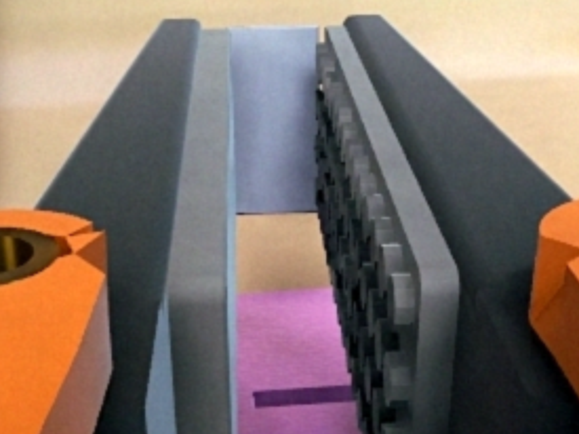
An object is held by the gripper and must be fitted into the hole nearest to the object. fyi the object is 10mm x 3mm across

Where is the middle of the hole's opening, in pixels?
(310,395)
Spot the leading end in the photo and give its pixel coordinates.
(275,212)
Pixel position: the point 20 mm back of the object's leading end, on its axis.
(271,26)
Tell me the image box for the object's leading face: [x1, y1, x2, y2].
[230, 209, 320, 215]
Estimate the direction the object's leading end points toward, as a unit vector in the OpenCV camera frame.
[0.02, 0.97, 0.24]
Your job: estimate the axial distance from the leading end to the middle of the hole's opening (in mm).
20.2 mm
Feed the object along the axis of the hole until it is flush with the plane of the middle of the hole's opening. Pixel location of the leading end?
(287,384)
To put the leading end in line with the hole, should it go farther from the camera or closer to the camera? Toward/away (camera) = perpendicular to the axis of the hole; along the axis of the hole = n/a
closer
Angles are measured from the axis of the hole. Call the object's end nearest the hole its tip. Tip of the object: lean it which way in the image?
Right
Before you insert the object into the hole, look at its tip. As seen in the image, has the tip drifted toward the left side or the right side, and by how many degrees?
The left side, 3 degrees
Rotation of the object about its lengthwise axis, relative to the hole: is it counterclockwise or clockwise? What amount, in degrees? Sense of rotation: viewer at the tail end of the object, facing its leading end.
counterclockwise, 3°
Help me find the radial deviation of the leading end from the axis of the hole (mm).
5.6 mm
